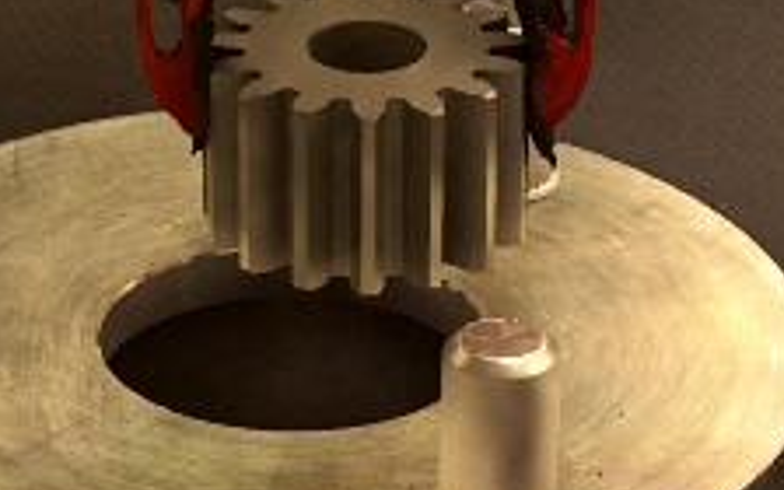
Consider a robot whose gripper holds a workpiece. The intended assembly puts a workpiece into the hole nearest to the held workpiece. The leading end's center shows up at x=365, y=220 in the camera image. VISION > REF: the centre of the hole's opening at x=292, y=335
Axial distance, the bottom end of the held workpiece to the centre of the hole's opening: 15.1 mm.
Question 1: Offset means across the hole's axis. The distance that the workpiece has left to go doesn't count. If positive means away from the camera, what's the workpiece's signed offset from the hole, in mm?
+3.8 mm

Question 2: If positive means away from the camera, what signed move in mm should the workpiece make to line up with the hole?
-3.8 mm
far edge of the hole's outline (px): x=294, y=244
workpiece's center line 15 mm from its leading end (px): x=365, y=117
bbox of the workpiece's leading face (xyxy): [203, 148, 525, 296]
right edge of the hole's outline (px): x=487, y=337
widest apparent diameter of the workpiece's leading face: 322 px
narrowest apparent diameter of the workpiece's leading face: 148 px
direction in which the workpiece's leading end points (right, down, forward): [-0.01, 0.89, 0.45]
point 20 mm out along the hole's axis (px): x=294, y=199
